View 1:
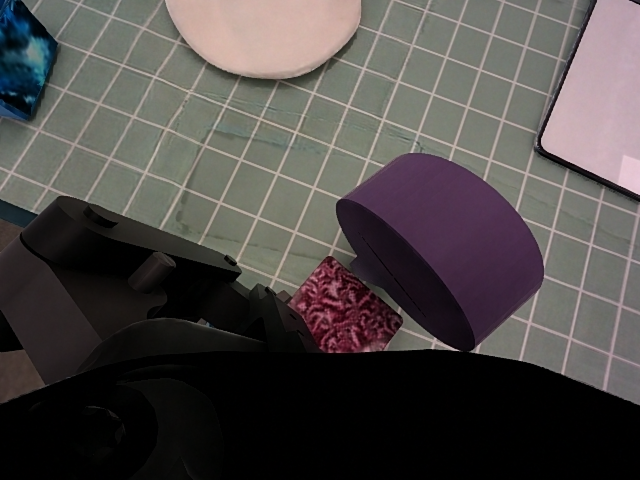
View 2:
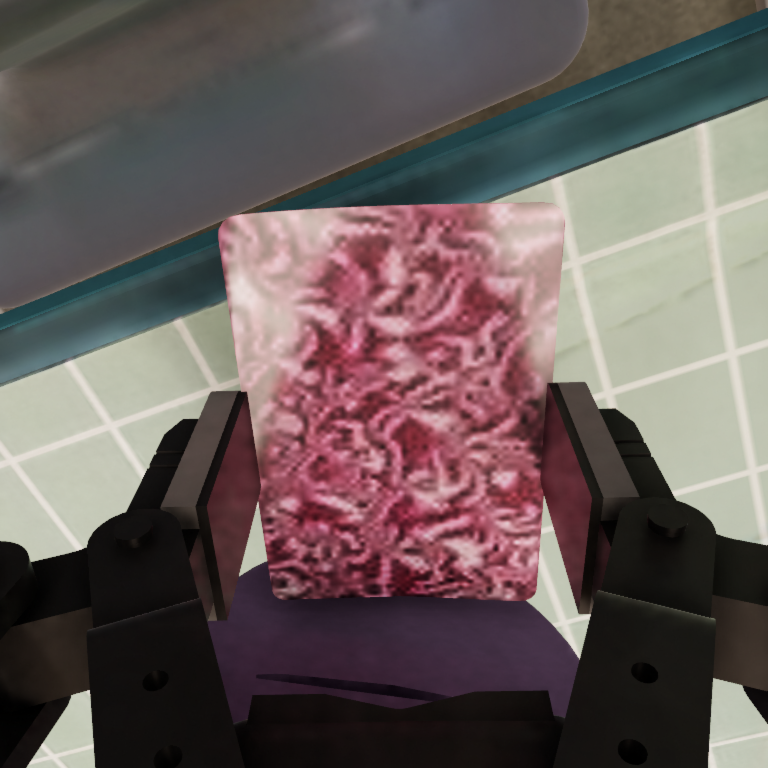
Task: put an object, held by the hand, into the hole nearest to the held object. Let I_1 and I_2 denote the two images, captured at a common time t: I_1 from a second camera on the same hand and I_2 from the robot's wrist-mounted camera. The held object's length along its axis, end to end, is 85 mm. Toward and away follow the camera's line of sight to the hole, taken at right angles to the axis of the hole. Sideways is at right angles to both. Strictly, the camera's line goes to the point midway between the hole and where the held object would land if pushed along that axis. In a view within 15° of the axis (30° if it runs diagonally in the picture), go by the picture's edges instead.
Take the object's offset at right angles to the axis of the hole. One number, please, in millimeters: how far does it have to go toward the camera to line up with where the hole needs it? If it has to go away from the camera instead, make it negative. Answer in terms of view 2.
+14.2 mm
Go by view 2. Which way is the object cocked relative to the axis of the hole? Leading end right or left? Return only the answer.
Right
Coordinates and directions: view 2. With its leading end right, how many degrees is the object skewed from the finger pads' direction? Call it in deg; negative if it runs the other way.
0
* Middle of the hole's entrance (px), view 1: [390, 273]
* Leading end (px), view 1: [366, 286]
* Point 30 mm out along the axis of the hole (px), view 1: [344, 311]
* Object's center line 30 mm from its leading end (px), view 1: [332, 328]
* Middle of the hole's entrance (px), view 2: [393, 690]
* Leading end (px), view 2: [403, 598]
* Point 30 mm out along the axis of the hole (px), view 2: [420, 584]
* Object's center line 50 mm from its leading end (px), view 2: [396, 397]
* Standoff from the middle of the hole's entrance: 11.6 mm
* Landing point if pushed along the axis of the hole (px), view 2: [394, 636]
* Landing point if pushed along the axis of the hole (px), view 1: [382, 273]
